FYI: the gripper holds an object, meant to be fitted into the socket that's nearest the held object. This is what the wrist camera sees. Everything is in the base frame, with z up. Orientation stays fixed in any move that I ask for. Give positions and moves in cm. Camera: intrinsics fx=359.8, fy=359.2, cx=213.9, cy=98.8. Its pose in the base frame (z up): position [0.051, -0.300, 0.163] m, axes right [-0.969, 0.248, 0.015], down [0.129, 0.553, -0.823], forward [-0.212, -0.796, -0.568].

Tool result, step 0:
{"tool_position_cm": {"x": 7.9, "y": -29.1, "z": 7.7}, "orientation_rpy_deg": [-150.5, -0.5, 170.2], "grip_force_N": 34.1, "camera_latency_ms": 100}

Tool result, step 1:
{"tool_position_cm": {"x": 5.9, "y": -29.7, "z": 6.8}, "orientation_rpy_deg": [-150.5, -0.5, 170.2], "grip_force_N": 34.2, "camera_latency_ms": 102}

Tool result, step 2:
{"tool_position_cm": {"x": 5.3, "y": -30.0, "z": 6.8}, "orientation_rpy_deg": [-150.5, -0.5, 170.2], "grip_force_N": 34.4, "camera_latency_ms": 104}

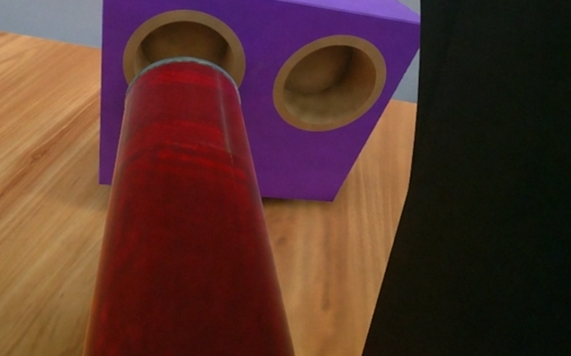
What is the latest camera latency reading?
104 ms
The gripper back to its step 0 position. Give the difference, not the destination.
{"x": 2.6, "y": 0.9, "z": 0.9}
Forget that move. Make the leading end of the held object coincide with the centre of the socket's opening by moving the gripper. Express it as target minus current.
{"x": -0.5, "y": -2.4, "z": 0.1}
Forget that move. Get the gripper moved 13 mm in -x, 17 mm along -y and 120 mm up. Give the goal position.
{"x": 4.0, "y": -31.7, "z": 18.8}
